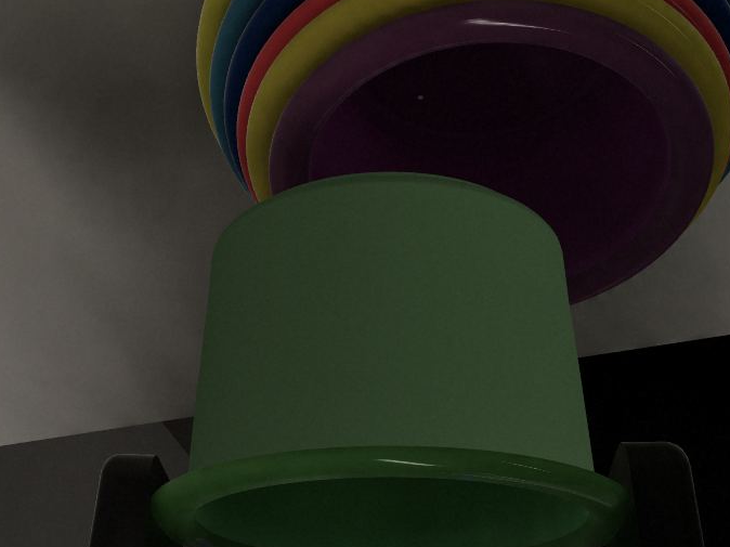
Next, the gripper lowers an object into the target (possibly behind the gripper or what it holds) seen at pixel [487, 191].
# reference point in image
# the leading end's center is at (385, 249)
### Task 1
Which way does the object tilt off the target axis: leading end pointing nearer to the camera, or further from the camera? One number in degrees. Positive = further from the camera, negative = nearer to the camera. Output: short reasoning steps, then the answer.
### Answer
If it were straight, the object would be seen about 49° from end-on
It's seen about 63° from end-on
Its tail end leans 63 - 49 = 14° further from the camera, so its leading end points nearer to the camera
Answer: -14
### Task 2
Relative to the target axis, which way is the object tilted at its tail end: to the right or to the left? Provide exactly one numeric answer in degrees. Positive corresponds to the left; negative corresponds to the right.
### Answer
0
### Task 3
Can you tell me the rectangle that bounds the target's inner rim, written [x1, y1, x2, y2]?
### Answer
[304, 47, 676, 303]
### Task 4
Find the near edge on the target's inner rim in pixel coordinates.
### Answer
(489, 44)
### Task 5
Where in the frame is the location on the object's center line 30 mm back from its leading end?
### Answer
(388, 477)
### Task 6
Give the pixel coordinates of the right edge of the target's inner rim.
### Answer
(676, 183)
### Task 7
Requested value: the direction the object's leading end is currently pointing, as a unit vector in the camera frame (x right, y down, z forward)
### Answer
[0.02, -0.89, 0.46]
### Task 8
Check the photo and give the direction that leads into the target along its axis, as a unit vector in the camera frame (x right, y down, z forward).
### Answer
[0.05, -0.75, 0.66]
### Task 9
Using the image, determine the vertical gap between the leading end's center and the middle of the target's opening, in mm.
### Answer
10.0 mm
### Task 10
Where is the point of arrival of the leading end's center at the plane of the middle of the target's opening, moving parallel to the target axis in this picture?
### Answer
(385, 194)
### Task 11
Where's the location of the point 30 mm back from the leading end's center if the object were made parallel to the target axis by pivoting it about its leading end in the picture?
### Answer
(383, 451)
